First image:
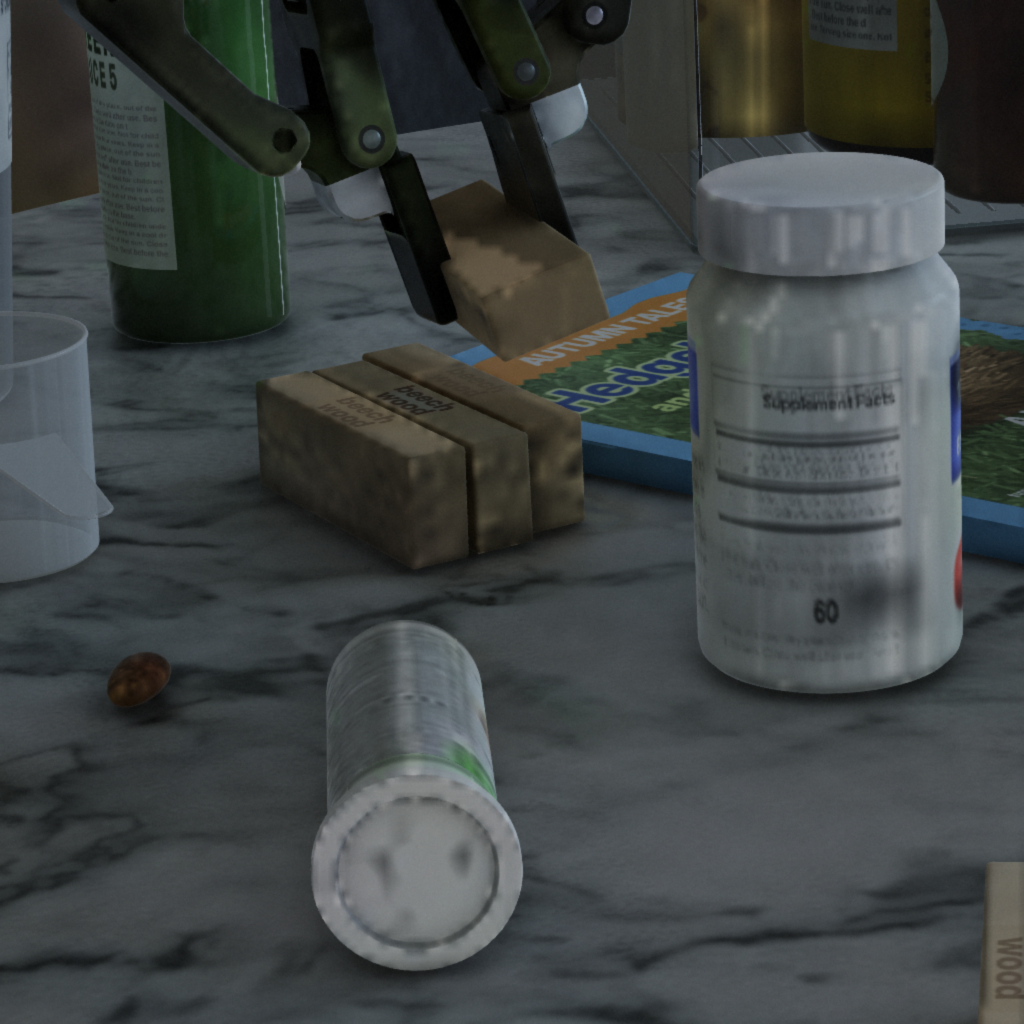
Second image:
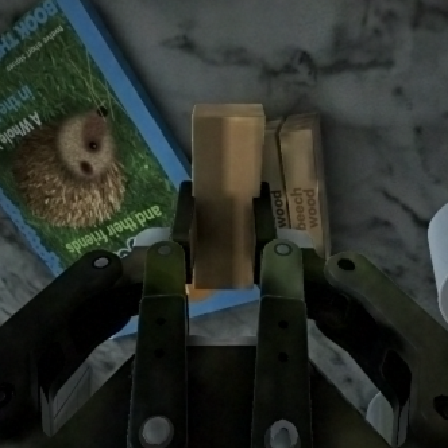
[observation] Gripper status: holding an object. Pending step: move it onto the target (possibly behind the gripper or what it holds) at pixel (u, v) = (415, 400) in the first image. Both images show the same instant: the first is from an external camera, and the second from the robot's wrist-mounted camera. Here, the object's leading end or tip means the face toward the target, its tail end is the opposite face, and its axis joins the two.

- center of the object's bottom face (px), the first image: (504, 299)
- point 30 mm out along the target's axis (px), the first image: (407, 270)
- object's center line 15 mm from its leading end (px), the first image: (483, 237)
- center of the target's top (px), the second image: (272, 210)
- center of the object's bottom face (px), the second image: (225, 193)
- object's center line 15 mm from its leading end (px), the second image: (225, 212)
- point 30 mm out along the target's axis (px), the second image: (259, 245)
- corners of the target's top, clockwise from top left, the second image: (242, 137), (275, 133), (298, 274), (269, 274)
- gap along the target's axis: 25.9 mm
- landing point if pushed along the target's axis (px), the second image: (240, 167)
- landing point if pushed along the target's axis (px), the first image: (510, 413)
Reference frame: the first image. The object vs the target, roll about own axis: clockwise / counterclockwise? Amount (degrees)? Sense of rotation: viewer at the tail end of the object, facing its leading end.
clockwise, 13°
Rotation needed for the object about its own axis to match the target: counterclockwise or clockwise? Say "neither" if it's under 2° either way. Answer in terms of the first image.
counterclockwise
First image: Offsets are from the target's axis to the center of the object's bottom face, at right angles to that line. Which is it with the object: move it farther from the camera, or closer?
Move it farther from the camera, 14.4 mm.
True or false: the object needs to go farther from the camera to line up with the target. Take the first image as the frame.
True
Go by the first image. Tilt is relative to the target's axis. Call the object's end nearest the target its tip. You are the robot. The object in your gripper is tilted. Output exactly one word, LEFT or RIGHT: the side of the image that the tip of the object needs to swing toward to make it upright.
LEFT
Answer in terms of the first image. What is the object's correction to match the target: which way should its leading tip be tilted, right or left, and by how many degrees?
Left, 14 degrees
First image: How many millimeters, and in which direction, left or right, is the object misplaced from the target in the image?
20.8 mm, right
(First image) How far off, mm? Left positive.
-20.8 mm
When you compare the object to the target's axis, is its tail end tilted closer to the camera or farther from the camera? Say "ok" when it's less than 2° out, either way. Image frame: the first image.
closer
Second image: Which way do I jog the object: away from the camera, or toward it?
away
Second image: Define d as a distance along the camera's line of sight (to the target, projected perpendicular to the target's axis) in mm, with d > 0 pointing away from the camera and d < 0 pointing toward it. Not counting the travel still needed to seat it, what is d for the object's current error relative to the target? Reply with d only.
-13.5
